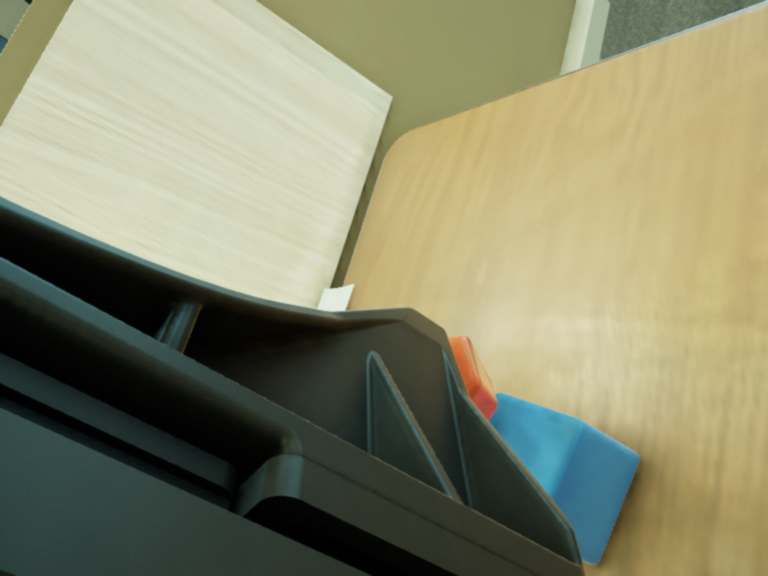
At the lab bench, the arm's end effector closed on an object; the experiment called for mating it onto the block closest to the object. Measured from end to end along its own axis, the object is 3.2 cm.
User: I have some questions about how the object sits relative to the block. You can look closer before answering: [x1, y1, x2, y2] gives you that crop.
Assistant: [410, 226, 760, 576]
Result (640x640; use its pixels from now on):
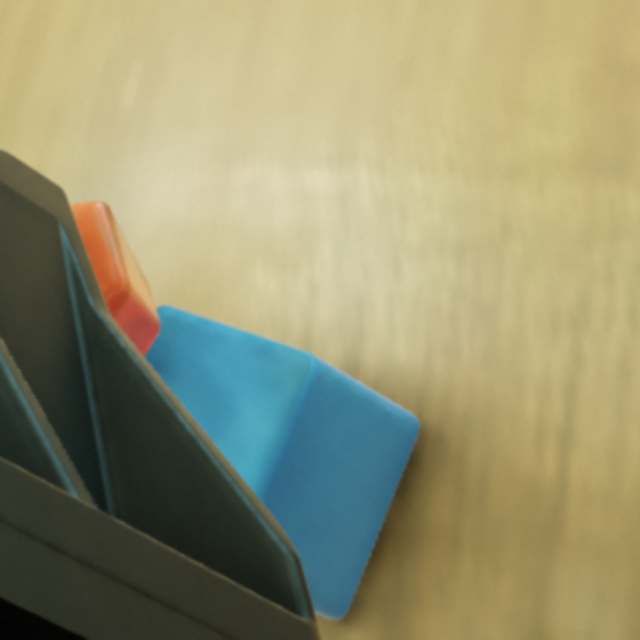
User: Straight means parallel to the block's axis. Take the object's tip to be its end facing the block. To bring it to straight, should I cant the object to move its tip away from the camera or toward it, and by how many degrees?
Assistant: Tip away from the camera, 5°
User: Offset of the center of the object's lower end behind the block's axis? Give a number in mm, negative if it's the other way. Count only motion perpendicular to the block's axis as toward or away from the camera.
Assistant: 12.2
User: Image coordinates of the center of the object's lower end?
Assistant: (120, 331)
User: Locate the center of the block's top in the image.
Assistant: (184, 427)
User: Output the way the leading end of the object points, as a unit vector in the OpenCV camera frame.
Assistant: [0.75, 0.43, 0.51]
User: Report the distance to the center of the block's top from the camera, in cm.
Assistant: 16.8 cm
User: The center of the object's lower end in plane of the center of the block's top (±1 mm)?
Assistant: no
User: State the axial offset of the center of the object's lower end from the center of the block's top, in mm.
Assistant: 5.8
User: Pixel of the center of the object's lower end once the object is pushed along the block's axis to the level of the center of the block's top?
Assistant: (145, 344)
